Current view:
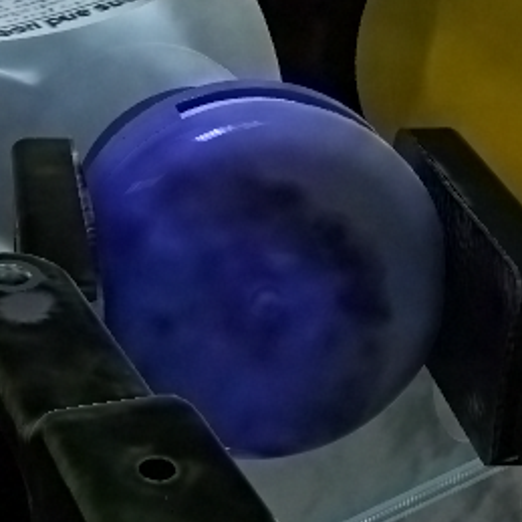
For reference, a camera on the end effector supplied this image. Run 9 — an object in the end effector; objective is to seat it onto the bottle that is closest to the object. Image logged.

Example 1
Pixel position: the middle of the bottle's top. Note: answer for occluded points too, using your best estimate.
(186,205)

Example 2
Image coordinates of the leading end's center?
(239,249)

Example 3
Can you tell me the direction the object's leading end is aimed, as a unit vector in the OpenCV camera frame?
[0.00, -0.29, 0.96]

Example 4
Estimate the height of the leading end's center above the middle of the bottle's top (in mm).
16.6 mm

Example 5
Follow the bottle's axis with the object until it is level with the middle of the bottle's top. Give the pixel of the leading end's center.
(187,202)

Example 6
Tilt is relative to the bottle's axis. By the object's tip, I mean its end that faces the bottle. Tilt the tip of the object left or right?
Left

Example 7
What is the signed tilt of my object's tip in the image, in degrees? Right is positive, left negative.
12°

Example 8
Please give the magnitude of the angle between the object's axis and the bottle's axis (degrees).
12 degrees
